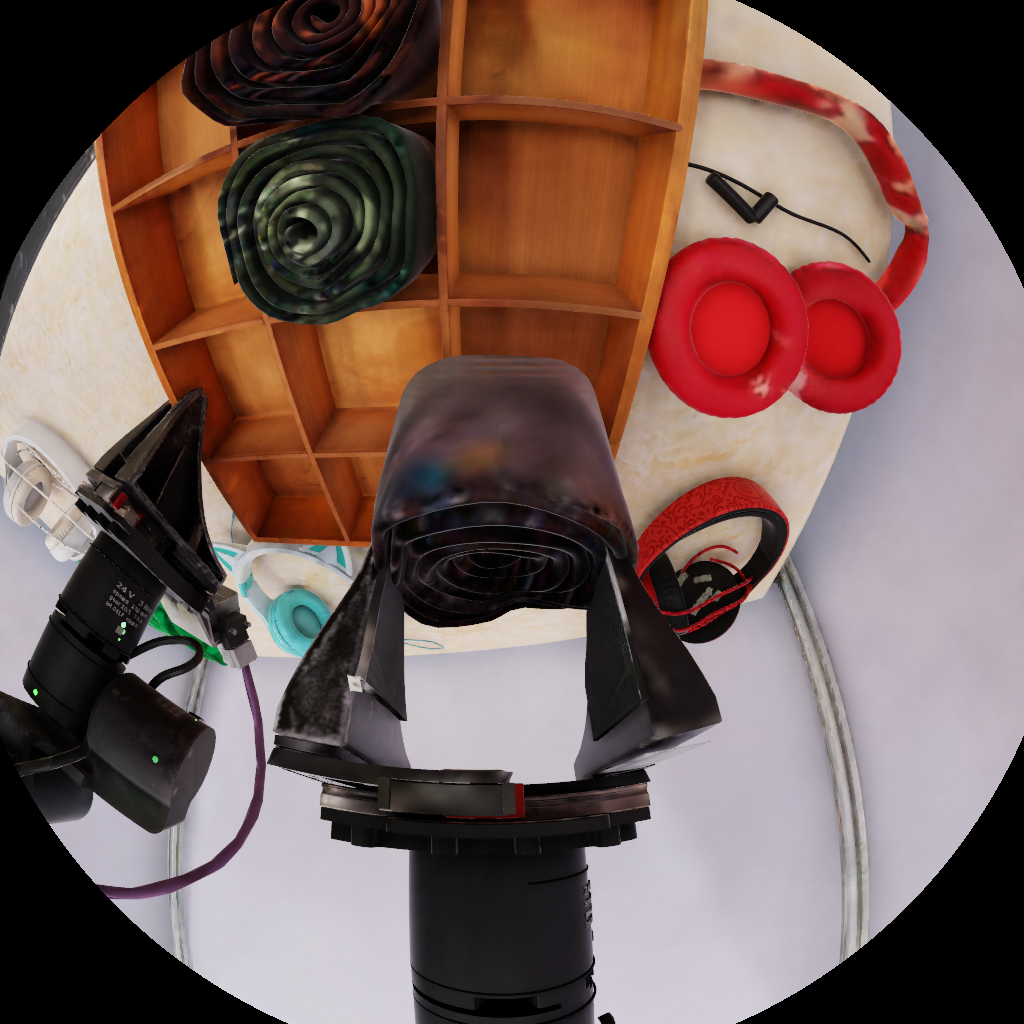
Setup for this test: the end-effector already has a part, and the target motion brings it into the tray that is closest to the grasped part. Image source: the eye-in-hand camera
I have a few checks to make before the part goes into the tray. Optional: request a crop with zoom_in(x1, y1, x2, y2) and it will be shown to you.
zoom_in(260, 210, 710, 660)
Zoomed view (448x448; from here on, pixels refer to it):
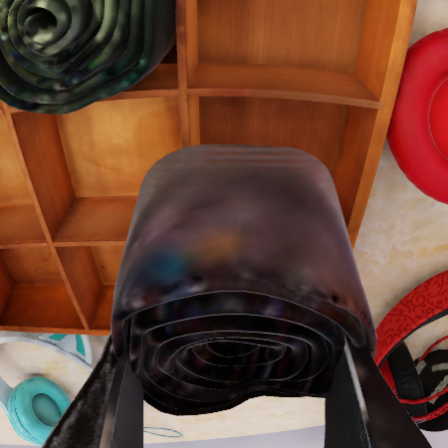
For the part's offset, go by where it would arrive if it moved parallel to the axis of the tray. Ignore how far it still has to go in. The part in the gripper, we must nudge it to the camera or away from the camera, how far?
To the camera, 6.0 mm.
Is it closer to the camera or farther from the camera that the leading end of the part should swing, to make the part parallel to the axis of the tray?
Farther
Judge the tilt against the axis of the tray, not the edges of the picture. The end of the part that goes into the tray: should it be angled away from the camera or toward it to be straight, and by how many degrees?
Away from the camera, 5°
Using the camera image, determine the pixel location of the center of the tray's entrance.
(277, 178)
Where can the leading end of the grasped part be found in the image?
(236, 224)
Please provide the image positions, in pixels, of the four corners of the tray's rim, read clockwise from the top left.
(187, 95), (378, 108), (343, 245), (194, 241)
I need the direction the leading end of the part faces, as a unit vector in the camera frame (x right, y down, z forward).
[-0.03, -0.82, 0.57]
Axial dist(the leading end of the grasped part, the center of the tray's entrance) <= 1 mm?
No
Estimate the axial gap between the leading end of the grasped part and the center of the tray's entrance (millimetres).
25.2
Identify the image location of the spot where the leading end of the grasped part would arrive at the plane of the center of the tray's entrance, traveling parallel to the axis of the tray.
(236, 192)
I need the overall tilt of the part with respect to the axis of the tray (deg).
5
